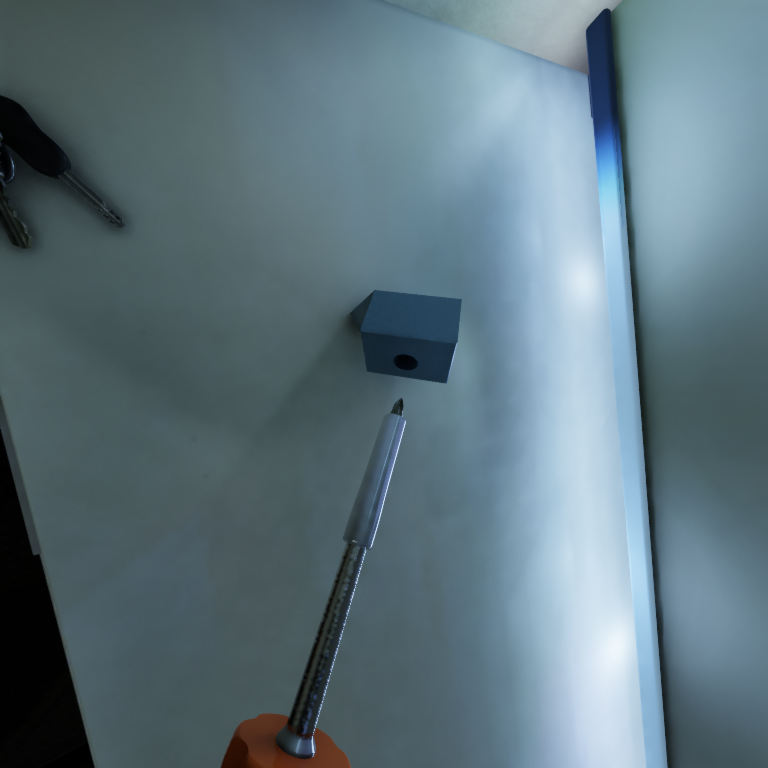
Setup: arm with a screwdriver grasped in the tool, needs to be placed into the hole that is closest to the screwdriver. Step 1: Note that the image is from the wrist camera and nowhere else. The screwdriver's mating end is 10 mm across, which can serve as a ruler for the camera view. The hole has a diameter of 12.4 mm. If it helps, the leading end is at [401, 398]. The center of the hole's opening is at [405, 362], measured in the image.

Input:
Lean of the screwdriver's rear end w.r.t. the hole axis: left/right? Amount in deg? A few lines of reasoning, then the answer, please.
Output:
Leading end at [401, 398]
50 mm back along its center line: [366, 513]
If it were straight, that would be at [375, 517]
The difference has a component of 10.4 px left
At about 2.85 px/mm, that's 10.4 / 2.85 = 3.6 mm
Its rear end leans asin(3.6 / 50) = 4° that way, so its leading end points right
So: left, 4 degrees
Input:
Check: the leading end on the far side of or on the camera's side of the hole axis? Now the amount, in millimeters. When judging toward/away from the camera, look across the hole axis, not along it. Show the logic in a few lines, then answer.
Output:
Leading end at [401, 398], hole at [405, 362]
Gap along the axis ≈ 22.5 mm
Pushed straight in, it lands at [409, 360]
Its miss has a component of 3.0 px towards the camera
Scale that way ≈ 1.25 px/mm
Offset = 3.0 / 1.25 = 2.4 mm
So: camera's side, 2.4 mm
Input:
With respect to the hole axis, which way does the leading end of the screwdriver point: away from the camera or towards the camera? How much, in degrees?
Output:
away, 3 degrees
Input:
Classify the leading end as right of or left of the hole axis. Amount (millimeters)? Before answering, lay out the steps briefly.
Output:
Leading end at [401, 398], hole at [405, 362]
Gap along the axis ≈ 22.5 mm
Pushed straight in, it lands at [409, 360]
Its miss has a component of 3.6 px right
Scale that way ≈ 2.01 px/mm
Offset = 3.6 / 2.01 = 1.8 mm
So: right, 1.8 mm
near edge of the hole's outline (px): [407, 354]
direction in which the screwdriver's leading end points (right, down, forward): [0.28, -0.77, 0.57]
